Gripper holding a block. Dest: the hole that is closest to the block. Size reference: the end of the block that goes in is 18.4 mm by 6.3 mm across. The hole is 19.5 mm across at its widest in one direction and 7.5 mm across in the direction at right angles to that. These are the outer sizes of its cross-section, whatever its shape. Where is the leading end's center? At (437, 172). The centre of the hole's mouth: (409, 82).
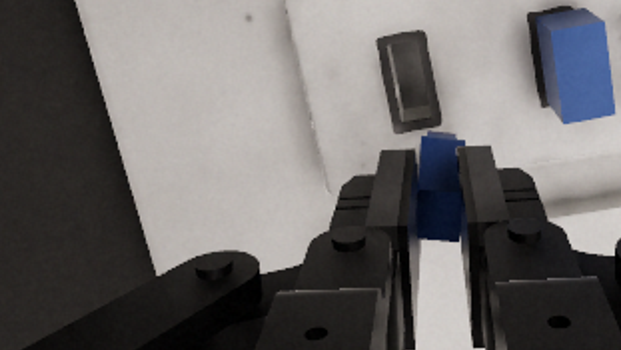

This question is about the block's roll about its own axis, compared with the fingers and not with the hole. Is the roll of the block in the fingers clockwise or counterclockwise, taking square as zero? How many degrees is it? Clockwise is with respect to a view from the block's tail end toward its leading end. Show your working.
Across its leading end, its midline runs from (422, 171) to (451, 173)
Square in the fingers, that would run from (422, 173) to (451, 171)
So it's rolled about 9° clockwise
Answer: clockwise, 9°
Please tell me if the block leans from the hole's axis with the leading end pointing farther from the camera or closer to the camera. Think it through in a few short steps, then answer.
If it were straight, the block would be seen about 23° from end-on
It's seen about 18° from end-on
Its tail end leans 23 - 18 = 5° closer to the camera, so its leading end points farther from the camera
Answer: farther
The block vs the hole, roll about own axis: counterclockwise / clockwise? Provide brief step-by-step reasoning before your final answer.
Across its leading end, its midline runs from (422, 171) to (451, 173)
Matched to the hole, that would run from (423, 174) to (451, 170)
So it's rolled about 16° clockwise
Answer: clockwise
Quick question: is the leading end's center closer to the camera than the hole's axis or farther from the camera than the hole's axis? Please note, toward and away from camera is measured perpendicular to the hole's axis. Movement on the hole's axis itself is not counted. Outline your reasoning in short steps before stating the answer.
Leading end at (437, 172), hole at (409, 82)
Gap along the axis ≈ 17.1 mm
Pushed straight in, it lands at (436, 144)
Its miss has a component of 61.6 px farther from the camera
Scale that way ≈ 4.01 px/mm
Offset = 61.6 / 4.01 = 15.4 mm
Answer: farther
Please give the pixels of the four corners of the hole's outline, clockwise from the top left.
(385, 45), (417, 39), (432, 118), (401, 123)
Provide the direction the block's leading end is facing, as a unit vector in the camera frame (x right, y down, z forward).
[-0.02, -0.18, 0.98]
